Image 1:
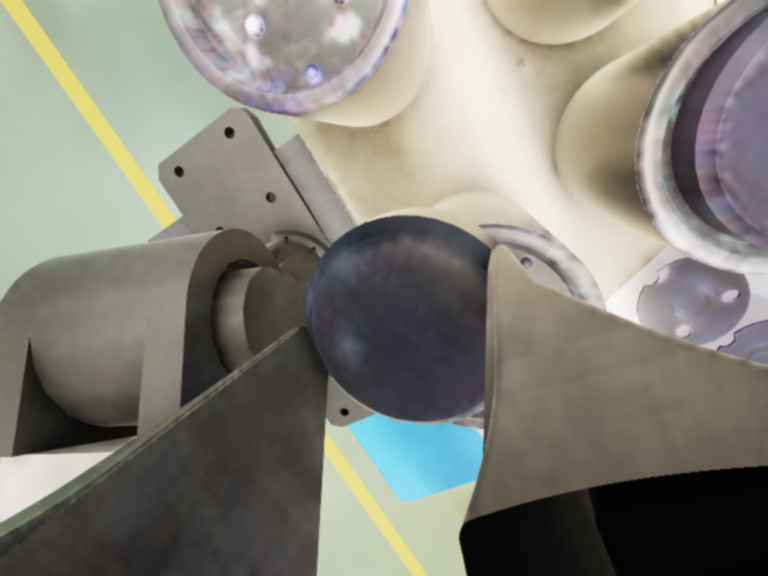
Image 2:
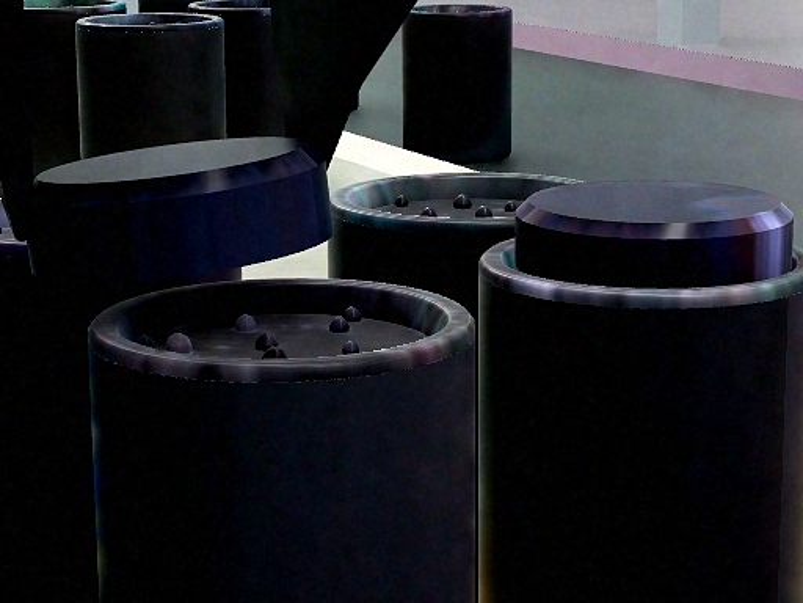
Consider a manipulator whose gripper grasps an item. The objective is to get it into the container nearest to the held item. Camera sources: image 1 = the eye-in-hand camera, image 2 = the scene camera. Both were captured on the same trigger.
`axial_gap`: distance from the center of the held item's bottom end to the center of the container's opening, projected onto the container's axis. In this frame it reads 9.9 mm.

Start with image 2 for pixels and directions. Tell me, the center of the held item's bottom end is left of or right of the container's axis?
Left

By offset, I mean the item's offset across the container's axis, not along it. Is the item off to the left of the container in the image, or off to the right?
It's off to the left.

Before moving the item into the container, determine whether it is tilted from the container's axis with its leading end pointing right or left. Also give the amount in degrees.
Right, 6.1°

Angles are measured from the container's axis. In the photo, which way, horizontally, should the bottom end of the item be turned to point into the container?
Left

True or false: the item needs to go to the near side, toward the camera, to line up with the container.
True

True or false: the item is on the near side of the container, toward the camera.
False

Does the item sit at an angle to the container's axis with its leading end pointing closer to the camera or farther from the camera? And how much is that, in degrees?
Closer, 2.0°

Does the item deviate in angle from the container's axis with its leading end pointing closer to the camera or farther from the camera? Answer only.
Closer
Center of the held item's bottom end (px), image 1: x=418, y=308
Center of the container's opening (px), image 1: x=485, y=338
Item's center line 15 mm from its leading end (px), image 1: x=407, y=329
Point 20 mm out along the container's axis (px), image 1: x=491, y=371
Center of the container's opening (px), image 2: x=282, y=317
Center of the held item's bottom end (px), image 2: x=183, y=250
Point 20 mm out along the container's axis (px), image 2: x=279, y=211
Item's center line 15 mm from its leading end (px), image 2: x=173, y=173
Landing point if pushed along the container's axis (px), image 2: x=185, y=300
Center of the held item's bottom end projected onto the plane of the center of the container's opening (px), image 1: x=421, y=296

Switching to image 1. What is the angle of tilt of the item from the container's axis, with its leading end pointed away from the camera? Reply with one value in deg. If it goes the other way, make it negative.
1.2

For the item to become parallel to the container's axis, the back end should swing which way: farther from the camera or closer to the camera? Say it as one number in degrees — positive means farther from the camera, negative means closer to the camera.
1.2
